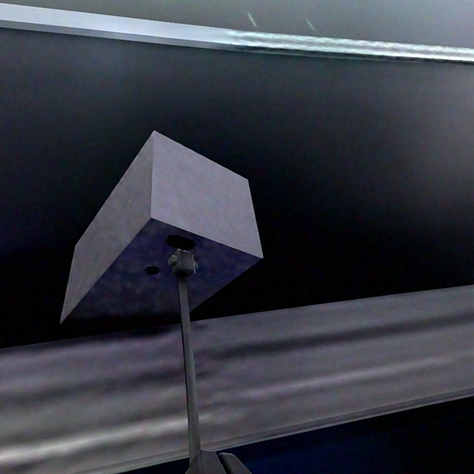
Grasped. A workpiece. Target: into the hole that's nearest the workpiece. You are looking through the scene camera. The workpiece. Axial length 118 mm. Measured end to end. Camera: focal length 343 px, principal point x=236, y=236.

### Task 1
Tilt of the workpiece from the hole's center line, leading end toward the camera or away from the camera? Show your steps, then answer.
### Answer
Leading end at x=182, y=253
50 mm back along its center line: x=190, y=394
If it were straight, that would be at x=186, y=398
The difference has a component of 2.9 px toward the camera
At about 0.88 px/mm, that's 2.9 / 0.88 = 3.3 mm
Its tail end leans asin(3.3 / 50) = 4° that way, so its leading end points away from the camera
So: away
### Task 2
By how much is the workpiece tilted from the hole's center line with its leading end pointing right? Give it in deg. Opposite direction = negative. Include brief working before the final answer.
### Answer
Leading end at x=182, y=253
50 mm back along its center line: x=190, y=394
If it were straight, that would be at x=186, y=398
The difference has a component of 4.3 px right
At about 3.64 px/mm, that's 4.3 / 3.64 = 1.2 mm
Its tail end leans asin(1.2 / 50) = 1° that way, so its leading end points left
So: -1
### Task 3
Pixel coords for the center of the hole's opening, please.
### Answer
x=180, y=243
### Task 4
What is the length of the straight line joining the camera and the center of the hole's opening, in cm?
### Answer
13.3 cm
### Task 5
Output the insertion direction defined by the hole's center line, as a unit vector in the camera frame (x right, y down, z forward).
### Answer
[-0.12, -0.79, 0.60]
